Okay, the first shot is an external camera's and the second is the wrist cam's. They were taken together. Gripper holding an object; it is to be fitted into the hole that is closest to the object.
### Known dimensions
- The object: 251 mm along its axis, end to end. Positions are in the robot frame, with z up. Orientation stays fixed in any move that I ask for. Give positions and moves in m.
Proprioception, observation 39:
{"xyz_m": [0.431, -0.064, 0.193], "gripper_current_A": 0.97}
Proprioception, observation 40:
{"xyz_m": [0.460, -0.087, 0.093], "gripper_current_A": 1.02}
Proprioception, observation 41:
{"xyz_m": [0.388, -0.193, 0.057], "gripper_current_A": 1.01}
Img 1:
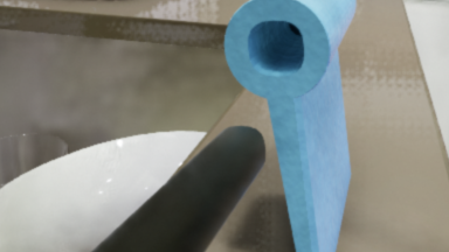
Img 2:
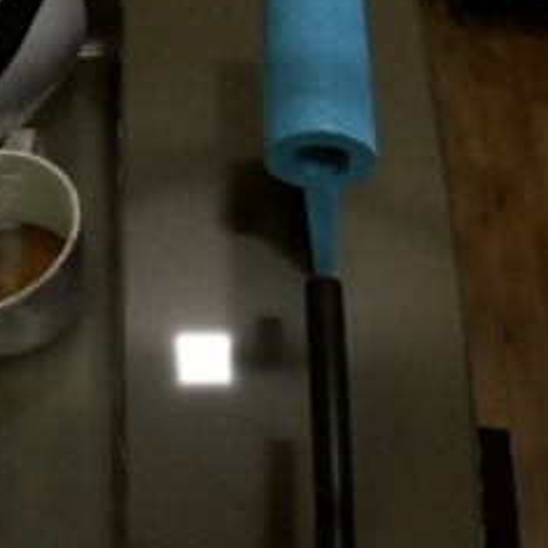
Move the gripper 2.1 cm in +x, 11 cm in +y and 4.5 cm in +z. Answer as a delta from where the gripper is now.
[0.021, 0.110, 0.045]
